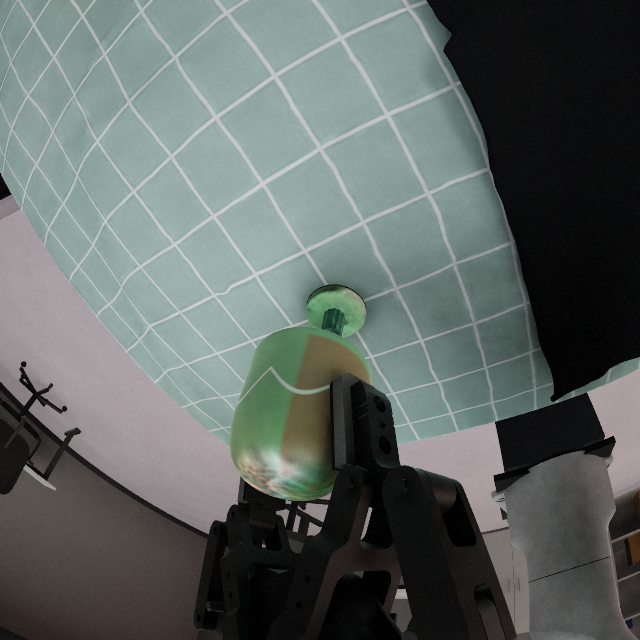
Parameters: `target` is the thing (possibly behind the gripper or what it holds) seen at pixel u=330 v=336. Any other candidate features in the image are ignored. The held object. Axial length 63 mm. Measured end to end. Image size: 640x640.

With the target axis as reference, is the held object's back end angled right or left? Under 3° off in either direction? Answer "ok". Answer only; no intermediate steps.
ok
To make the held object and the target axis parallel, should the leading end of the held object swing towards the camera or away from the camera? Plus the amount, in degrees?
Towards, 3°
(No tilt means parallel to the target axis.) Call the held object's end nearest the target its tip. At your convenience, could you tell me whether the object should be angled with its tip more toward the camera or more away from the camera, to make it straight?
Toward
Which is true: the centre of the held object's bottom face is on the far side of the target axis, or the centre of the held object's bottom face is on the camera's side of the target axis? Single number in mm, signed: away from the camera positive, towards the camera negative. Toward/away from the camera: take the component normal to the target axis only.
-3.4
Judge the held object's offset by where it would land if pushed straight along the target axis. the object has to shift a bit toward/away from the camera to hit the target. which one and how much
away, 3.4 mm
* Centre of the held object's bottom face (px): x=310, y=374
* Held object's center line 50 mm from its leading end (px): x=289, y=460
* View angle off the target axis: 42°
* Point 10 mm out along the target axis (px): x=327, y=348
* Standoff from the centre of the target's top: 34.8 mm
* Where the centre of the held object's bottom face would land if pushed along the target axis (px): x=321, y=330
